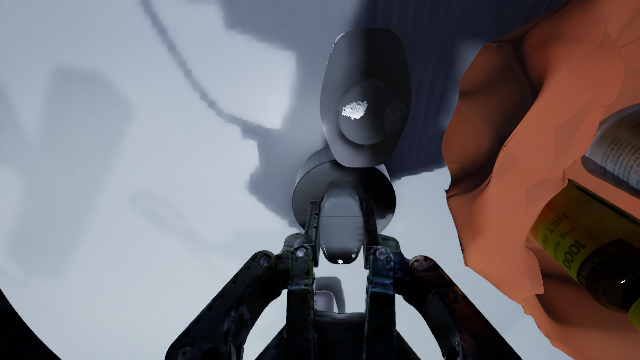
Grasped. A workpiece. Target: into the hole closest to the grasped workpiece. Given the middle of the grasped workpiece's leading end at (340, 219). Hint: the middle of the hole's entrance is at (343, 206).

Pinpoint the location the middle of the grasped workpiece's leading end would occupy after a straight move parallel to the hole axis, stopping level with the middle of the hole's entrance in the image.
(340, 211)
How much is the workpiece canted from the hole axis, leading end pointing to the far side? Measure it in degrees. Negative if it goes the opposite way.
17
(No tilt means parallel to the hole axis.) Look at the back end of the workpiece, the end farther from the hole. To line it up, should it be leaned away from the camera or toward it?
Away
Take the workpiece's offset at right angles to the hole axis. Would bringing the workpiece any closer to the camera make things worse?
No
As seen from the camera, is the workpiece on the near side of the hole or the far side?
far
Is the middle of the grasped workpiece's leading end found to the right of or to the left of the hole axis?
left
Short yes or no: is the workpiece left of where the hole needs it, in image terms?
Yes
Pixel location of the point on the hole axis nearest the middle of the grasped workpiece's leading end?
(343, 214)
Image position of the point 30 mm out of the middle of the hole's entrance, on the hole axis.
(344, 233)
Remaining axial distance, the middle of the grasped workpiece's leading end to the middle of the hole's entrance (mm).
10 mm
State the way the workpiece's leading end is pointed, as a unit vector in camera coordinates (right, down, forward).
[0.07, -0.21, 0.98]
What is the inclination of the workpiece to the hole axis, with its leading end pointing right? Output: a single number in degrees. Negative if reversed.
0
